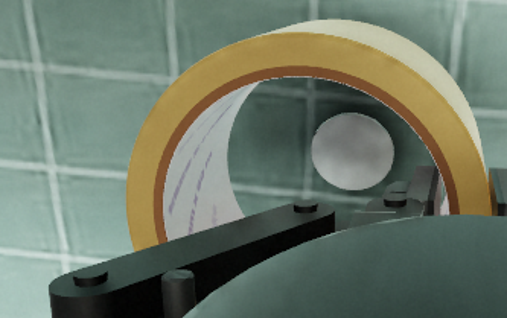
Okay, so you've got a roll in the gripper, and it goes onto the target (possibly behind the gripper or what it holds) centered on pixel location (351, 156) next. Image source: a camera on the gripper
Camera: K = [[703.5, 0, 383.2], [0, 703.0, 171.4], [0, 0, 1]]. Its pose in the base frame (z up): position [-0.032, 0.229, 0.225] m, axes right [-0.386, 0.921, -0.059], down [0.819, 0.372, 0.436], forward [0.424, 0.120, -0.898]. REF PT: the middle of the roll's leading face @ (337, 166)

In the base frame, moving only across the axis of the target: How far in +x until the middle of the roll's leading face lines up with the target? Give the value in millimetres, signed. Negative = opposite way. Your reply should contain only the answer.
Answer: 0
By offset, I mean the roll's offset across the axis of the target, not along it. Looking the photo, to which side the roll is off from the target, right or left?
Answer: Left
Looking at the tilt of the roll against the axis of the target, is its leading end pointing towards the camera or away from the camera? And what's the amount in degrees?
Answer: away, 10°
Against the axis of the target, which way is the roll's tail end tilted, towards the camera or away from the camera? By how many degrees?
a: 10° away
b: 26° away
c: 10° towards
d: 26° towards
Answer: c
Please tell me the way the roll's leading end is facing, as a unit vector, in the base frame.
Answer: [0.15, 0.10, -0.98]
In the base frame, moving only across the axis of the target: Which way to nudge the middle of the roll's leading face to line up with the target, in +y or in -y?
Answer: +y
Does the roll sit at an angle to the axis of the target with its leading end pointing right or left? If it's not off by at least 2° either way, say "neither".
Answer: right
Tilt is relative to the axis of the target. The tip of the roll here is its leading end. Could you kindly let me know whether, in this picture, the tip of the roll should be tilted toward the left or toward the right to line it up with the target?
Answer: The tip should be tilted toward the left.
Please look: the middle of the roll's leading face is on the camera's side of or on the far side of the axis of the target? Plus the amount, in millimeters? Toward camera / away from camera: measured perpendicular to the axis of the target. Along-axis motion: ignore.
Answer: camera's side, 1 mm
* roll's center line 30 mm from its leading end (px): (320, 193)
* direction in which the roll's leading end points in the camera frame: [0.09, -0.27, 0.96]
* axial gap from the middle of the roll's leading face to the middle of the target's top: 11 mm
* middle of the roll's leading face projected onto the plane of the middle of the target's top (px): (341, 151)
